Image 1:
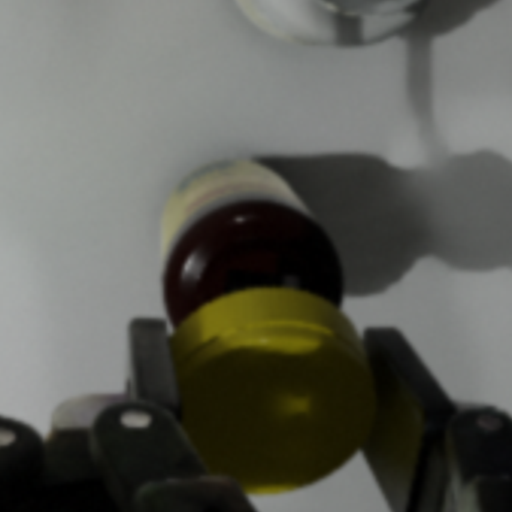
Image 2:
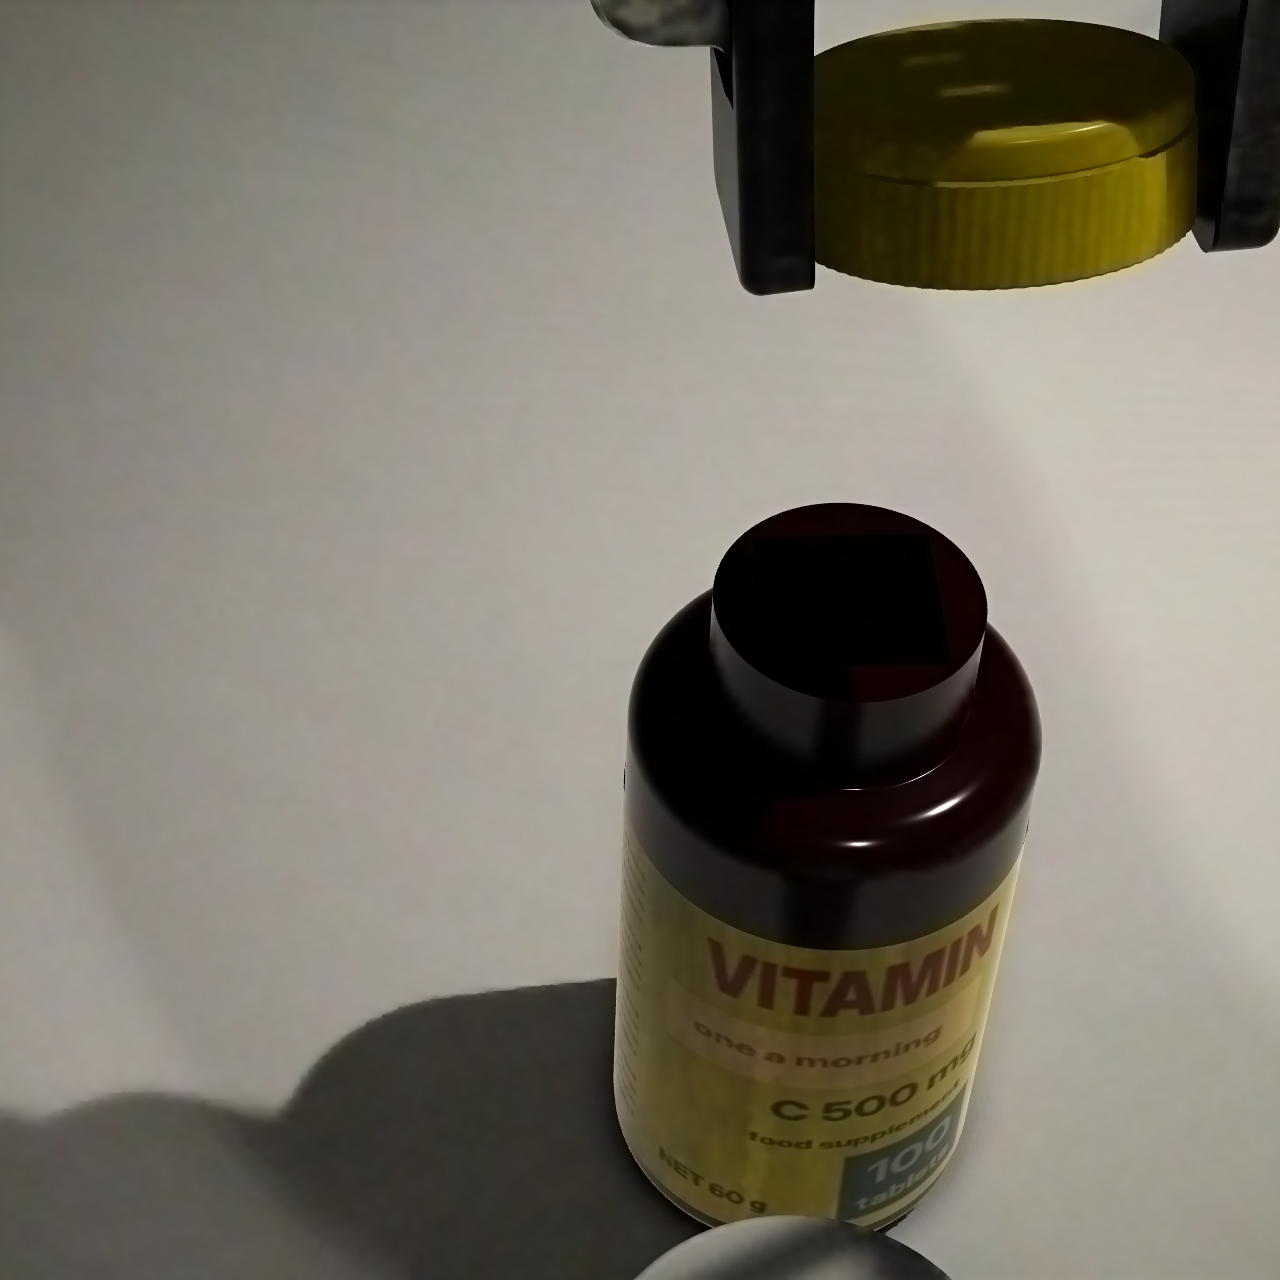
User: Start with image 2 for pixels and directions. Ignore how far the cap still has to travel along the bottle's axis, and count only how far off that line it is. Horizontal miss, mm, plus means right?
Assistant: 8.9 mm

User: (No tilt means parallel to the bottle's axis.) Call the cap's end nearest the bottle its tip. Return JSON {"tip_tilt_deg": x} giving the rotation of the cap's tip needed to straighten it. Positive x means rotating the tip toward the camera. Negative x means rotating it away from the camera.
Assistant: {"tip_tilt_deg": -18}

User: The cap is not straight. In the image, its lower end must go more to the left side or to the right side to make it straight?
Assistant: left

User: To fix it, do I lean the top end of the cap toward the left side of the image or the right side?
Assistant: Right side

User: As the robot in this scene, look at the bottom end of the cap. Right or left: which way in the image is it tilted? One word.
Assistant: right

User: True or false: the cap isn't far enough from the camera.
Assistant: True

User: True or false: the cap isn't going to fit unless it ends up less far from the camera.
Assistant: False

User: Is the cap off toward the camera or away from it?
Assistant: toward
